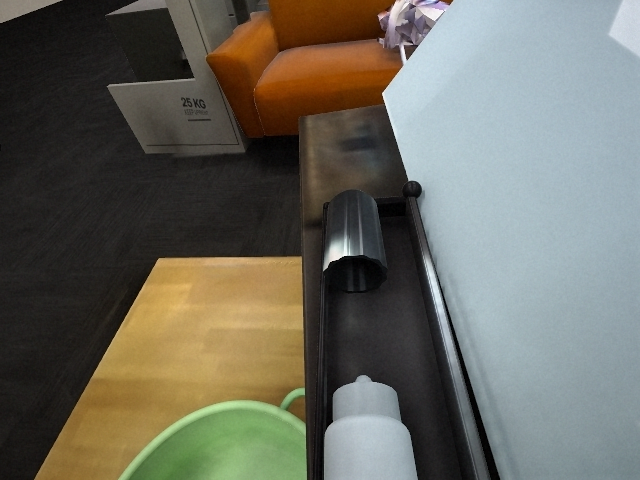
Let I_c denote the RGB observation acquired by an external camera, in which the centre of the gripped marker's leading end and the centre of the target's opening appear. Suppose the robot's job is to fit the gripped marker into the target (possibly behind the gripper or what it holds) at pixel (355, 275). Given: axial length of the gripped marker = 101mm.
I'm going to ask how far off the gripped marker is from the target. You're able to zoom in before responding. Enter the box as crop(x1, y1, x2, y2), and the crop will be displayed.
crop(220, 180, 520, 480)
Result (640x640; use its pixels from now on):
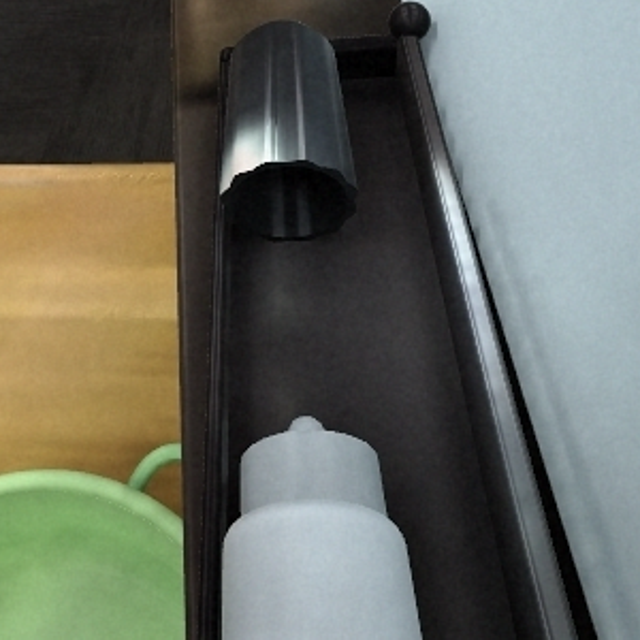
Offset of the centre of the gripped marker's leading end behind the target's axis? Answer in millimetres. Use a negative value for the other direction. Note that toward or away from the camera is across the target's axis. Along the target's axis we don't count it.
+3.0
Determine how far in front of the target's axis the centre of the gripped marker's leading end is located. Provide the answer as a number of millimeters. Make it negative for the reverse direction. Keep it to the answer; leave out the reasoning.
-3.0
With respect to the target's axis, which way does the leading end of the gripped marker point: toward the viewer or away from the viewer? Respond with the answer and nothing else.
Away
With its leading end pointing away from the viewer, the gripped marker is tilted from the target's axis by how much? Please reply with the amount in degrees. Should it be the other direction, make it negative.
+7
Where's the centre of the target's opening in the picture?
(288, 203)
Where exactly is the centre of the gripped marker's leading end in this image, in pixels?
(305, 418)
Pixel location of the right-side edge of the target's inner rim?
(348, 201)
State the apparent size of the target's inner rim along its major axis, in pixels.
116 px
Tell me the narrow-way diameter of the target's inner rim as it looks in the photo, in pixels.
71 px
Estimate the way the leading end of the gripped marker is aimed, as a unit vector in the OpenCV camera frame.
[0.03, -0.63, 0.77]
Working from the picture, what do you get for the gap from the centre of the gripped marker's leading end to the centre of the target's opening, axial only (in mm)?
27.4 mm
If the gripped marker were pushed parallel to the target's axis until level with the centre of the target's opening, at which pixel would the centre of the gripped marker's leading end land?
(295, 216)
